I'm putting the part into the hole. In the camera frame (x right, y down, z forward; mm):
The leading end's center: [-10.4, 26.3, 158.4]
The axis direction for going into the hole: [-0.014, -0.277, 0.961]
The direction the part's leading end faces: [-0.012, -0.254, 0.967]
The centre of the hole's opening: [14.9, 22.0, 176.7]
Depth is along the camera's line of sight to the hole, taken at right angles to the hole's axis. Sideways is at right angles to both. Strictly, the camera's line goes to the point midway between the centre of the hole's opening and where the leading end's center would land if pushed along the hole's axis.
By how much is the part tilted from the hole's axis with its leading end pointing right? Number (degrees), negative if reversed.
0
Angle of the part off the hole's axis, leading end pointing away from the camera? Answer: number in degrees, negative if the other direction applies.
+1
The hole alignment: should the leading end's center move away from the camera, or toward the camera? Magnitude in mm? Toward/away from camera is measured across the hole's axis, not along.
Away, 3 mm
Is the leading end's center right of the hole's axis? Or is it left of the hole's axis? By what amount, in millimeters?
Left, 25 mm
